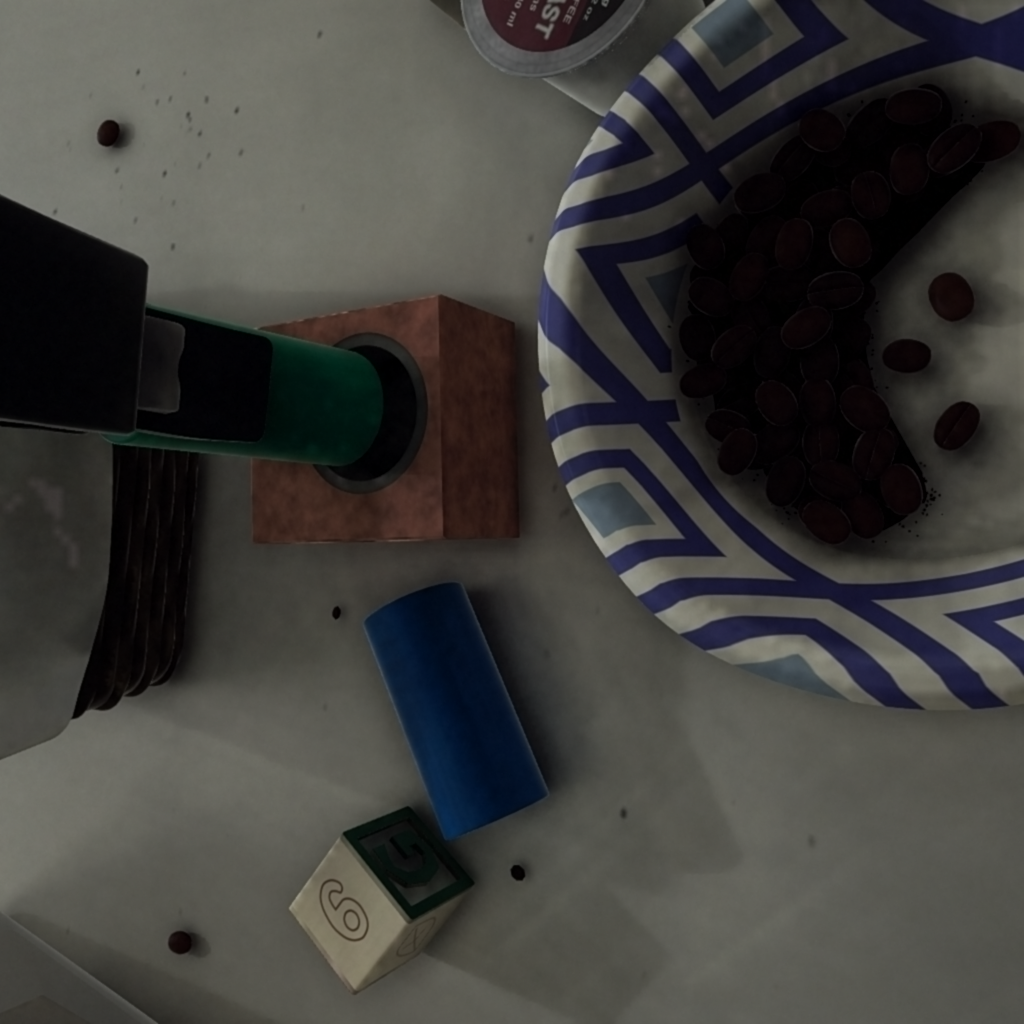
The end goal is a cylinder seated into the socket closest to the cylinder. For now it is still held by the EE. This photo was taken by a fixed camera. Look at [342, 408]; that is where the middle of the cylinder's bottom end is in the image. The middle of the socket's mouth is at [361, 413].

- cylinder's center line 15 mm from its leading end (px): [296, 400]
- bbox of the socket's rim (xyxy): [310, 345, 416, 481]
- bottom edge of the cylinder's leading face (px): [333, 465]
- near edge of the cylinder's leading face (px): [383, 415]
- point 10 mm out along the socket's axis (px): [335, 408]
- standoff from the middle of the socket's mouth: 4 mm
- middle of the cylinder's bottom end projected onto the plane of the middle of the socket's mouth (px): [353, 410]
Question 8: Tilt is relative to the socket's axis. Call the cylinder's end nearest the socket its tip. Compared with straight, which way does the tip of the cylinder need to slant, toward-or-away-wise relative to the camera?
Away from the camera
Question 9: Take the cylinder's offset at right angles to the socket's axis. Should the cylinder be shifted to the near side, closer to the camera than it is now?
Yes
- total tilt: 7°
